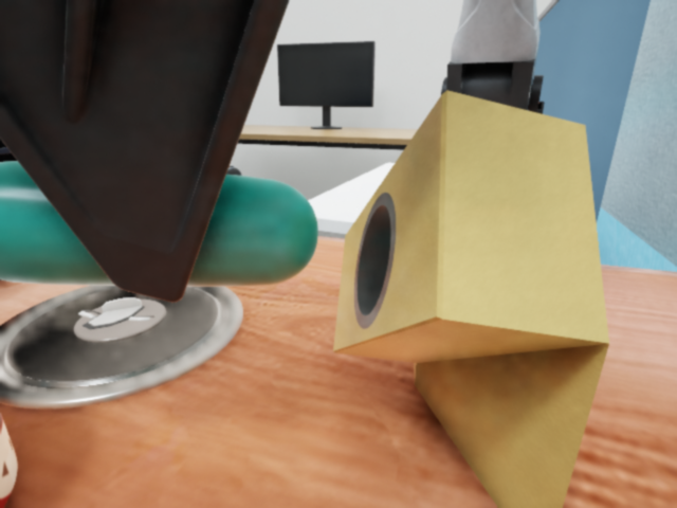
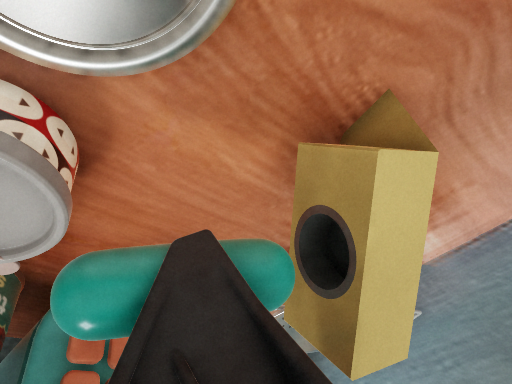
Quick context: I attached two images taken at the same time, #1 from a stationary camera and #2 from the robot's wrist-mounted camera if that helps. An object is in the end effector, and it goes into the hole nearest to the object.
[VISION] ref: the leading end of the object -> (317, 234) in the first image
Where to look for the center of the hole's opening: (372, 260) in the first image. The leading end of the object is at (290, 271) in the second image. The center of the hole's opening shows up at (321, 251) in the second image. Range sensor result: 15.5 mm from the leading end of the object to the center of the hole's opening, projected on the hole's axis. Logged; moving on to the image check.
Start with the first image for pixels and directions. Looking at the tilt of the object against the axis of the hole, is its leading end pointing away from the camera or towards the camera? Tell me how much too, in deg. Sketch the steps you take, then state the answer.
If it were straight, the object would be seen about 84° from end-on
It's seen about 79° from end-on
Its tail end leans 84 - 79 = 5° towards the camera, so its leading end points away from the camera
Final answer: Away, 5°

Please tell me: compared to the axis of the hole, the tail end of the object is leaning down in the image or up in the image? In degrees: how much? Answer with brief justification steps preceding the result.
Leading end at (317, 234)
50 mm back along its center line: (84, 225)
If it were straight, that would be at (93, 195)
The difference has a component of 30.5 px down in the image
At about 4.64 px/mm, that's 30.5 / 4.64 = 6.6 mm
Its tail end leans asin(6.6 / 50) = 8° that way, so its leading end points up in the image
Final answer: Down, 8°

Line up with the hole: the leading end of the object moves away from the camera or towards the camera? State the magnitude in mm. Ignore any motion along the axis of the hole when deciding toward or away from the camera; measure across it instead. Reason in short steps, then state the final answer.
The first image: leading end at (317, 234), hole at (372, 260)
The second image: leading end at (290, 271), hole at (321, 251)
Let g be the gap along the axis, d the offset away from the first image's camera, and s the offset downward in the first image
s ≈ -4.0 mm
In the first image it looks 14.1 mm out along the axis: 0.97 g + 0.25 d + 0.01 s = 14.1
In the second image it looks 5.2 mm across the axis (down is positive): -0.72 d - 0.69 s = 5.2
Solving: g = 15.5 mm, d = -3.4 mm
Final answer: Away, 3.4 mm
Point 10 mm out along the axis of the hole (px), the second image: (300, 254)
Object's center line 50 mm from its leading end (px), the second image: (139, 289)
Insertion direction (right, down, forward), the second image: [0.87, -0.03, 0.49]
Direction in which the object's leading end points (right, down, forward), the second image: [0.93, -0.03, 0.35]
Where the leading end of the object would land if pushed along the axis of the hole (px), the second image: (325, 265)
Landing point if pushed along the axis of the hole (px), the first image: (378, 245)

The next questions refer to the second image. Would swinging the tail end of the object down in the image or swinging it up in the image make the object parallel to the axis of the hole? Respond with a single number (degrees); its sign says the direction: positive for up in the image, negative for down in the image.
-2
